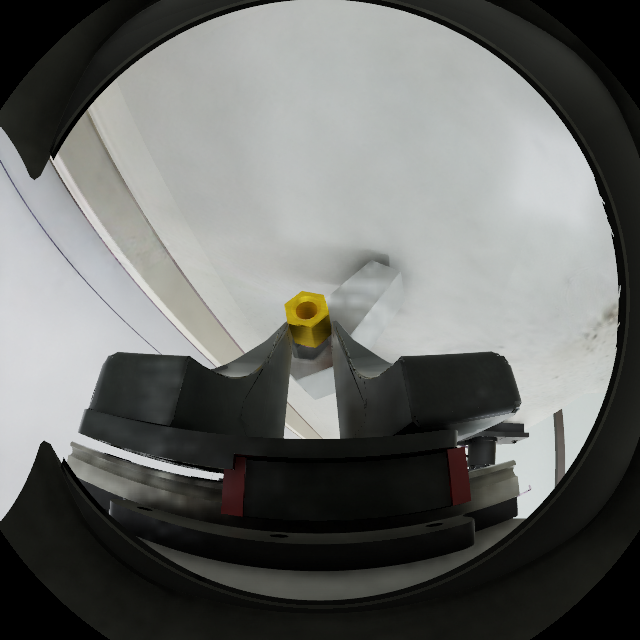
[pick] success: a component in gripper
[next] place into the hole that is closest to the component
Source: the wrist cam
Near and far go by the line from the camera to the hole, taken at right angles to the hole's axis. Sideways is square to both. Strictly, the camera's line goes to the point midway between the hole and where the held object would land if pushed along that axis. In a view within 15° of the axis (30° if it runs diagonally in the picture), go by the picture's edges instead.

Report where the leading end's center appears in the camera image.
(312,334)
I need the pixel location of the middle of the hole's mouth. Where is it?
(309,342)
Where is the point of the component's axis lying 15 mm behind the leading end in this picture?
(308,320)
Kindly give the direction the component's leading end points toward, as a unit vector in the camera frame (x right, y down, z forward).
[0.09, 0.55, 0.83]
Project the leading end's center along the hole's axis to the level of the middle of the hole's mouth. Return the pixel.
(315,340)
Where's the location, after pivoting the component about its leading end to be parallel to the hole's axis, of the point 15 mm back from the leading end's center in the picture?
(302,319)
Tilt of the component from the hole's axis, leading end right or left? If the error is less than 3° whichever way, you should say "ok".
left
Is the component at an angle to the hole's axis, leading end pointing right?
no
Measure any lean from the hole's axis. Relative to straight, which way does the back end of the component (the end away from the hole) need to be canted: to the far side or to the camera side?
Far side
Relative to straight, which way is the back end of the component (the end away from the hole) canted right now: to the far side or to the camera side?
Camera side
